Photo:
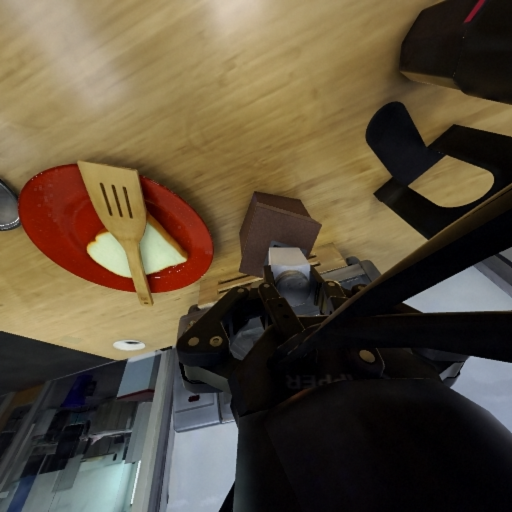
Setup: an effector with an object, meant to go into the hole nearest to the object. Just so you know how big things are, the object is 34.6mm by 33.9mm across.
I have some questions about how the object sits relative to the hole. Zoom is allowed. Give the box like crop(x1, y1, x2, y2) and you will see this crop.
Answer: crop(240, 210, 370, 340)
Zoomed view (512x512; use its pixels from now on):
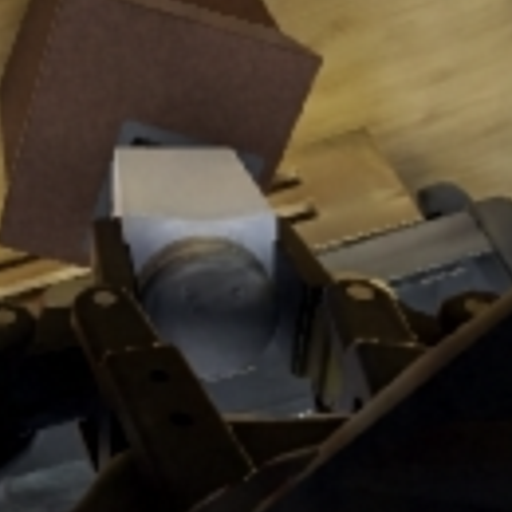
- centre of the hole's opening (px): (171, 206)
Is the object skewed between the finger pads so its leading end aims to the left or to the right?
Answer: right
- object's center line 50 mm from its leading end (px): (195, 282)
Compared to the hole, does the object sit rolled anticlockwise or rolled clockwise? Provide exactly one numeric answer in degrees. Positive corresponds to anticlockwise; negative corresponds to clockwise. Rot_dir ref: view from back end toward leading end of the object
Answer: +16
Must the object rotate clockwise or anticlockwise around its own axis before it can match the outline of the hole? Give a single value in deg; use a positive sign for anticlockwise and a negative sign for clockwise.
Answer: -16
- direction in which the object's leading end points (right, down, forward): [0.02, -0.34, 0.94]
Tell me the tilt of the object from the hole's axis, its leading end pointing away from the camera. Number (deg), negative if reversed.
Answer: +1
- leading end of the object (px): (170, 203)
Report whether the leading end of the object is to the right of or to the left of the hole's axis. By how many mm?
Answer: 0 mm
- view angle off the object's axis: 22°
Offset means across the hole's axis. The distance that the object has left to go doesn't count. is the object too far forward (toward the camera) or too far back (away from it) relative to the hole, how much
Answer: too far forward, 10 mm
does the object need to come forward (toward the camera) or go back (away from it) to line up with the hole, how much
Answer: back, 10 mm
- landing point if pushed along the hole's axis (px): (162, 178)
